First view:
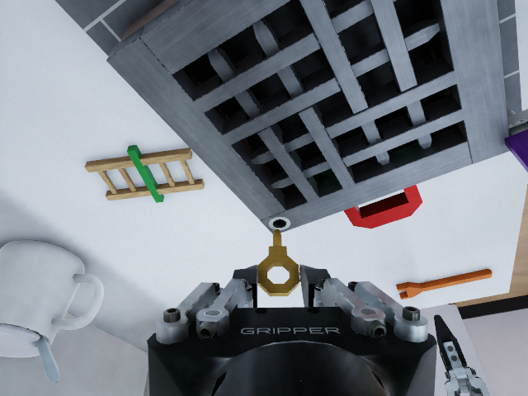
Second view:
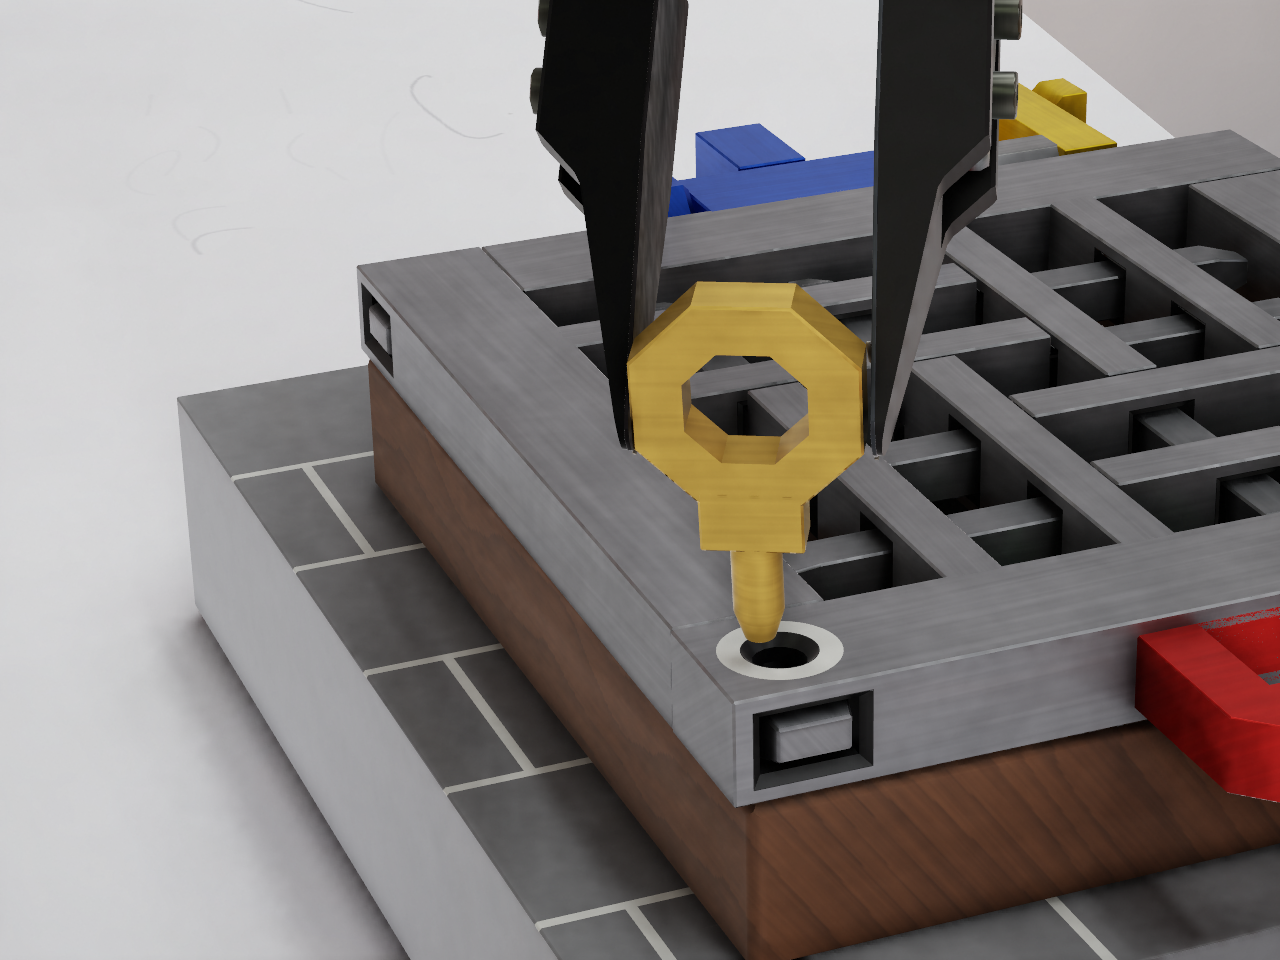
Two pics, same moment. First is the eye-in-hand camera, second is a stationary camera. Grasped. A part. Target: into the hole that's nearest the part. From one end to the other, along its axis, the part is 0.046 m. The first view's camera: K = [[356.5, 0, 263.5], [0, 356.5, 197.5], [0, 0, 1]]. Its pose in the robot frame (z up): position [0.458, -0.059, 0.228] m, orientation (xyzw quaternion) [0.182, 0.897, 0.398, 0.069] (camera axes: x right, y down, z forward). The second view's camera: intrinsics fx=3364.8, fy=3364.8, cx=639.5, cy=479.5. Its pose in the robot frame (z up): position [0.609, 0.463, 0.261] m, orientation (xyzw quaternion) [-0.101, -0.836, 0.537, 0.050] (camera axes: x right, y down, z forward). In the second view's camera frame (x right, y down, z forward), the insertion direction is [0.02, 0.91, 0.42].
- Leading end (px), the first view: [276, 230]
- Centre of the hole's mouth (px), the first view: [279, 223]
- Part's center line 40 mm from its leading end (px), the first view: [278, 286]
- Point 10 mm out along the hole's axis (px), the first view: [280, 235]
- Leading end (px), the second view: [760, 635]
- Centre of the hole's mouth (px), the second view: [779, 650]
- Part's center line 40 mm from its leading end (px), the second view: [745, 338]
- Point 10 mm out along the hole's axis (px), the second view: [779, 573]
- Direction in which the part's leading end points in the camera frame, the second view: [0.06, 0.84, 0.53]
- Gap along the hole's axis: 3.3 mm
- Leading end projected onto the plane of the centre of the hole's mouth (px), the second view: [760, 660]
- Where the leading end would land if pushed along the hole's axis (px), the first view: [276, 226]
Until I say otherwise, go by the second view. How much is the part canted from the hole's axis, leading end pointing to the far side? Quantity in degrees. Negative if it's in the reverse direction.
8
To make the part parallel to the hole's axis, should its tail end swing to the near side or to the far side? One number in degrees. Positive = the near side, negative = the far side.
-8
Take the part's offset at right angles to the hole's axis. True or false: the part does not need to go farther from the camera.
False
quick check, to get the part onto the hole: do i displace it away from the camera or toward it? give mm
away from the camera, 2.6 mm
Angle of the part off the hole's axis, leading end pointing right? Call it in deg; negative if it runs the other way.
2
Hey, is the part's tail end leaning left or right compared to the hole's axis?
Left
